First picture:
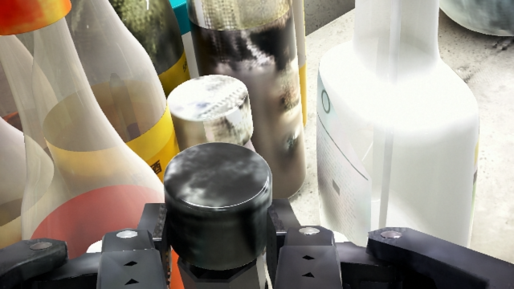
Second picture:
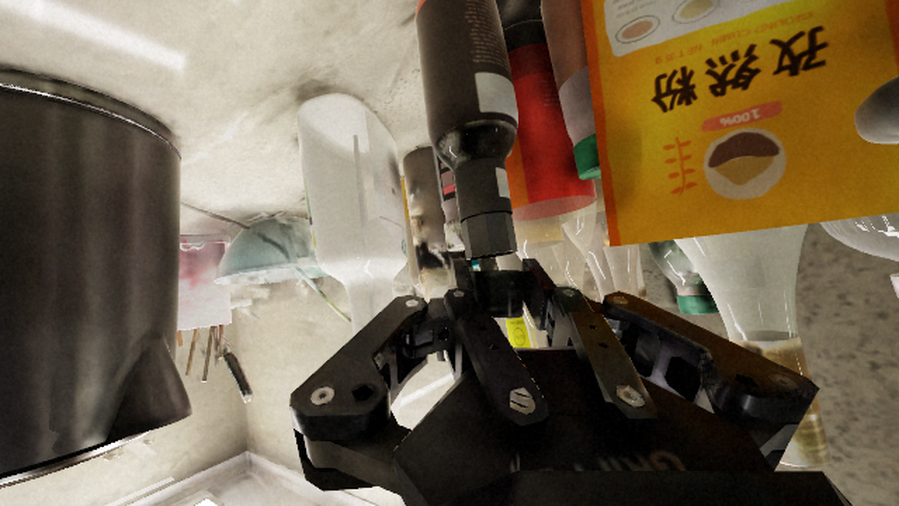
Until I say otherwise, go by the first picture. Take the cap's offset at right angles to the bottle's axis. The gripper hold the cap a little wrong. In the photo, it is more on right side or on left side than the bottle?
Right side
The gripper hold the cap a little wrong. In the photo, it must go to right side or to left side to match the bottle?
Left side
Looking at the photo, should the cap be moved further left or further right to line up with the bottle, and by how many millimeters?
Further left, 1.5 mm
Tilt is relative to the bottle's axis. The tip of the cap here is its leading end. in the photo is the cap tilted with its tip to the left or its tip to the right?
left
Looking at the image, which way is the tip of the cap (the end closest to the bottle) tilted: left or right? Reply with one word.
left
